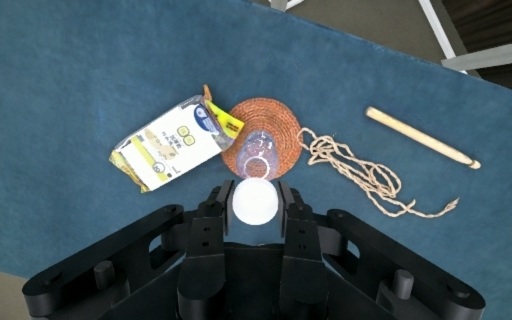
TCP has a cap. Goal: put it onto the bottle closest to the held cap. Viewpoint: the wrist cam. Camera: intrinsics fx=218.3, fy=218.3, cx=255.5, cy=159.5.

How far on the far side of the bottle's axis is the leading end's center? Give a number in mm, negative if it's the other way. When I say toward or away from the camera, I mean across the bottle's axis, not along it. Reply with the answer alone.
-10
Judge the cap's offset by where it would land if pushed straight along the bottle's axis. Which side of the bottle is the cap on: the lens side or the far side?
the lens side
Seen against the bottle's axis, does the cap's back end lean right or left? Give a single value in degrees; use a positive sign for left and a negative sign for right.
-2
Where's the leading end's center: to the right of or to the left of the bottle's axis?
Right
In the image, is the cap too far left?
No
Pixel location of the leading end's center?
(255, 198)
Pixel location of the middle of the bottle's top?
(256, 168)
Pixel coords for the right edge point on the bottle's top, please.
(269, 170)
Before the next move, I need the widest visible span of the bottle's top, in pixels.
26 px
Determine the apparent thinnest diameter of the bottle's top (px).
25 px
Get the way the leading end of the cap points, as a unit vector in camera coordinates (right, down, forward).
[0.01, -0.26, 0.97]
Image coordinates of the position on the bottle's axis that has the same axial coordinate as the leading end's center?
(251, 210)
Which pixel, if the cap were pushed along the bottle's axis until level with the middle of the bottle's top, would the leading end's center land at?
(259, 160)
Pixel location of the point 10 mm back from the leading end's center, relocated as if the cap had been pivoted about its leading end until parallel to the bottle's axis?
(254, 204)
